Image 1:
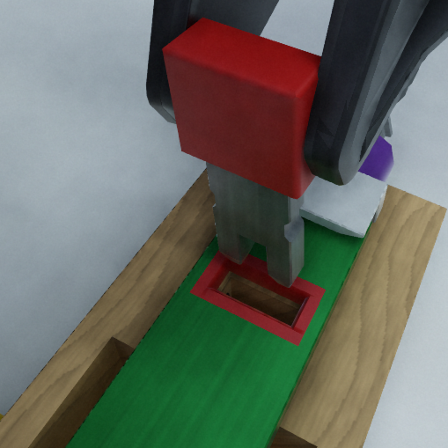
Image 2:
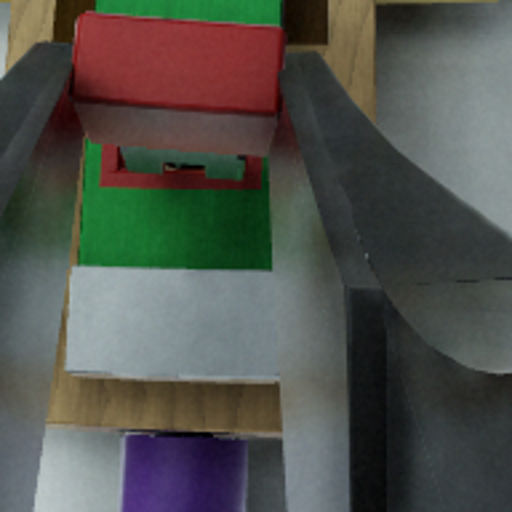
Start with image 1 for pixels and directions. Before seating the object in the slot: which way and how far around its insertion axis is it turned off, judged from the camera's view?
clockwise 2.7°
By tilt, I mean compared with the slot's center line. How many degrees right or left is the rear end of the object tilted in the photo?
3.2° left.
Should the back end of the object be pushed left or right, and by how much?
Right, 3.2°
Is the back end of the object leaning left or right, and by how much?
Left, 3.2°
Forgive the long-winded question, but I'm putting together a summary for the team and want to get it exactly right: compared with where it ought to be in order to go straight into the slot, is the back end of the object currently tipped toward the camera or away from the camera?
Away
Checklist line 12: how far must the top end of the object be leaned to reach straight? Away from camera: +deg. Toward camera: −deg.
-3.5°
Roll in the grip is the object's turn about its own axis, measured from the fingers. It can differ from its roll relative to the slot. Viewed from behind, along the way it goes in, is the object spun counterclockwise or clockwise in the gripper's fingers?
clockwise
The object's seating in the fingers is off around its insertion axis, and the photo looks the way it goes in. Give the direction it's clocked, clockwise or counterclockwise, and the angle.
clockwise, 2.1°
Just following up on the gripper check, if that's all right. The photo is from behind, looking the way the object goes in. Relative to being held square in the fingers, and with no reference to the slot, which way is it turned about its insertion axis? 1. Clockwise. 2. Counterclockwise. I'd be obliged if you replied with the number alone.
1
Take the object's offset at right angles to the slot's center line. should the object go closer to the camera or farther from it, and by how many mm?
closer to the camera, 3.1 mm
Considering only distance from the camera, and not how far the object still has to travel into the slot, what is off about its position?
It is too far from the camera
